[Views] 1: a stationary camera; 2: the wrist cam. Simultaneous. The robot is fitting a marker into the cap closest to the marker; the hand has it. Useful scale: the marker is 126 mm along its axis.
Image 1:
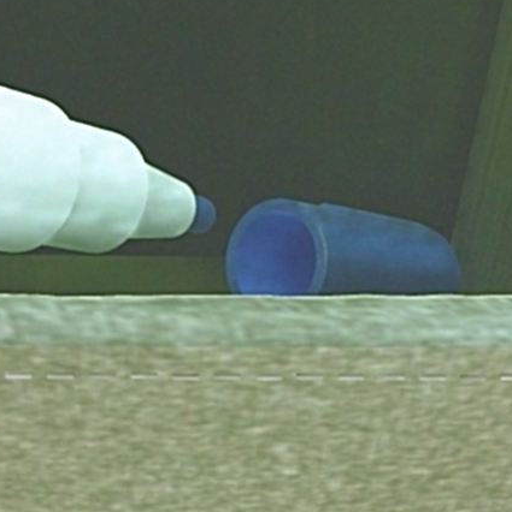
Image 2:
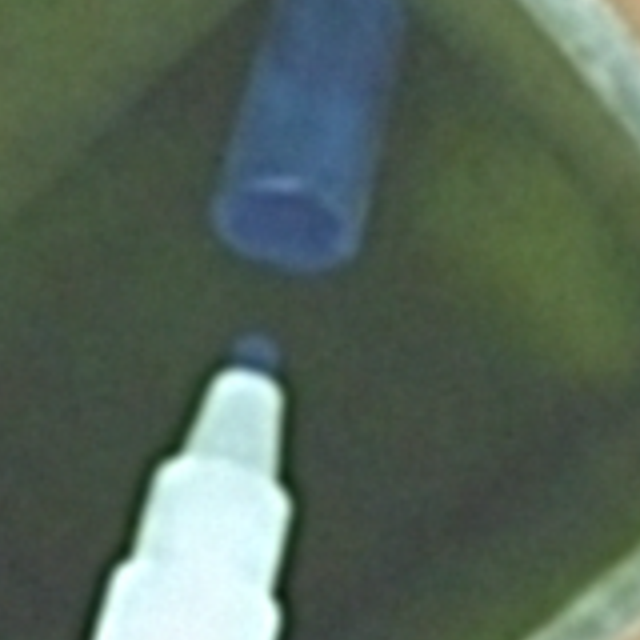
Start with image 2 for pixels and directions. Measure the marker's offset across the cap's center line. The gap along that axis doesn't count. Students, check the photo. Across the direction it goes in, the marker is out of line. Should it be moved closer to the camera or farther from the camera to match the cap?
Farther
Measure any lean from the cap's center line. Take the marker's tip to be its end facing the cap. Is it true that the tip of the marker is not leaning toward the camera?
Yes
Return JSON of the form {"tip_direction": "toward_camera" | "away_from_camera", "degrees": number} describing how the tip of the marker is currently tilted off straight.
{"tip_direction": "away_from_camera", "degrees": 3}
